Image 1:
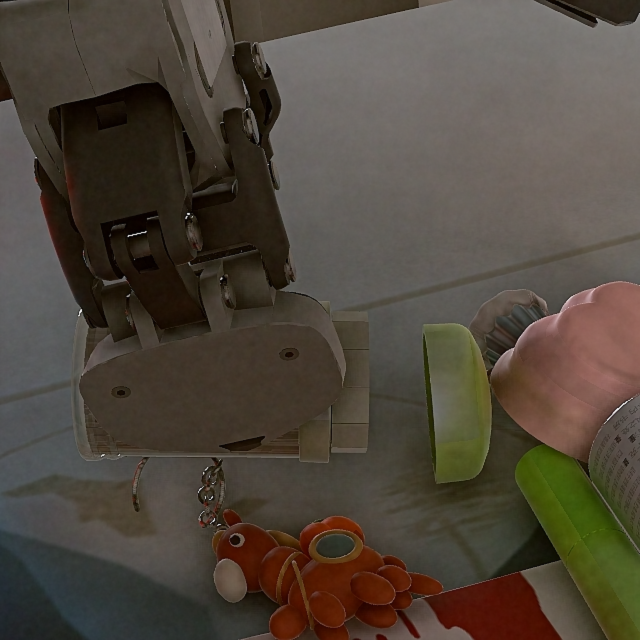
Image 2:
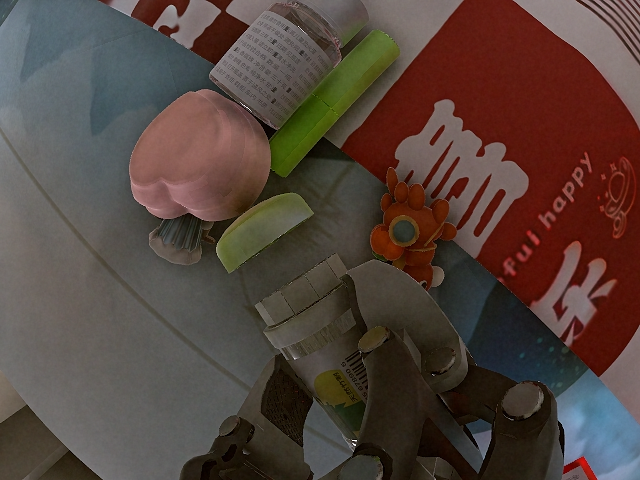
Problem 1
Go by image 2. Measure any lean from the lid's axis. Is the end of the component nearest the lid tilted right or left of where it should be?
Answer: right
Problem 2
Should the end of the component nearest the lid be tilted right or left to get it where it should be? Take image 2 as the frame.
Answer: left
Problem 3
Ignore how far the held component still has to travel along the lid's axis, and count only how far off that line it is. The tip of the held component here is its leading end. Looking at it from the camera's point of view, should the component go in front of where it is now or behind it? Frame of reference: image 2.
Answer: behind
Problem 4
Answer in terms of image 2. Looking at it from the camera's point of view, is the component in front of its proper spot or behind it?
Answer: front
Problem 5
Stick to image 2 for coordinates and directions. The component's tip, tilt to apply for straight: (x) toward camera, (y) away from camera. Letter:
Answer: x
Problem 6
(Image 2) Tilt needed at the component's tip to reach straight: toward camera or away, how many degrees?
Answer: Toward, 5.2°
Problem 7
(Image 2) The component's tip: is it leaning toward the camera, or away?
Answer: away
